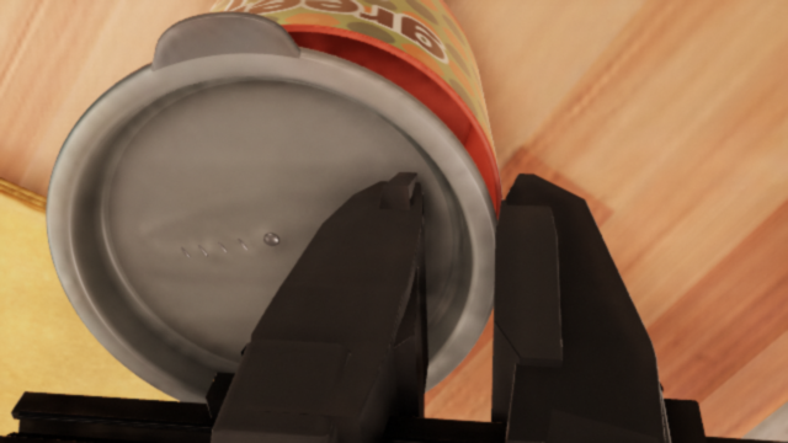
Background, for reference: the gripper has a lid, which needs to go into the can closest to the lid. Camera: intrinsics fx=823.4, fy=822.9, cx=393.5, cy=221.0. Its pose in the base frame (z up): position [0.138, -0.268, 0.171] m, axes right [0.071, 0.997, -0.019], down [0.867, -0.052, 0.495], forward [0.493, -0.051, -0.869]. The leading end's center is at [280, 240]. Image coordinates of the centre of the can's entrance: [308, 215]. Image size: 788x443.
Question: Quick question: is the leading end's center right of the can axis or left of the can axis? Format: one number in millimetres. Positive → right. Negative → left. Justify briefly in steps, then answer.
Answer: Leading end at [280, 240], can at [308, 215]
Gap along the axis ≈ 10.5 mm
Pushed straight in, it lands at [289, 207]
Its miss has a component of 20.5 px left
Scale that way ≈ 6.14 px/mm
Offset = 20.5 / 6.14 = 3.3 mm
=> -3.3

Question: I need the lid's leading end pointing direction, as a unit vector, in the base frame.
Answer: [-0.03, 0.04, -1.00]

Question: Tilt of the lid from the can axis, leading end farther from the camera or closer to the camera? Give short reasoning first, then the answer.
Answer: If it were straight, the lid would be seen about 32° from end-on
It's seen about 35° from end-on
Its tail end leans 35 - 32 = 3° farther from the camera, so its leading end points closer to the camera
=> Closer

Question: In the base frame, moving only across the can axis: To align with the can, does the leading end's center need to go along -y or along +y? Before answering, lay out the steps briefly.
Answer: Move right ≈ 3.3 mm, along [0.33, 0.94, 0.00]
Move farther from the camera ≈ 0.5 mm, along [0.94, -0.33, 0.00]
y: 3.3 × 0.94 + 0.5 × -0.33 = 2.9 mm
=> +y

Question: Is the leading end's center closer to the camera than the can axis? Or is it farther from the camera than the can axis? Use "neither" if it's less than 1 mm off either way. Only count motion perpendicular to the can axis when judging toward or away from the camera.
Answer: neither

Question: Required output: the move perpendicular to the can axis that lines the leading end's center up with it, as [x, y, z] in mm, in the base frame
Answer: [1.6, 3.0, 0.0]

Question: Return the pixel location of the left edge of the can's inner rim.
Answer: [120, 169]

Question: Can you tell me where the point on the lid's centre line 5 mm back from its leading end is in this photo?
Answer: [274, 259]

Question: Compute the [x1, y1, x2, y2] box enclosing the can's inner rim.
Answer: [121, 33, 494, 360]

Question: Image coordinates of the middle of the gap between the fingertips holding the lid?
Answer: [466, 243]

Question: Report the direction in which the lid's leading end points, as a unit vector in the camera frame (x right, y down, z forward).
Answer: [0.06, -0.52, 0.85]

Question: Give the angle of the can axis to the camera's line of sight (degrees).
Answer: 30
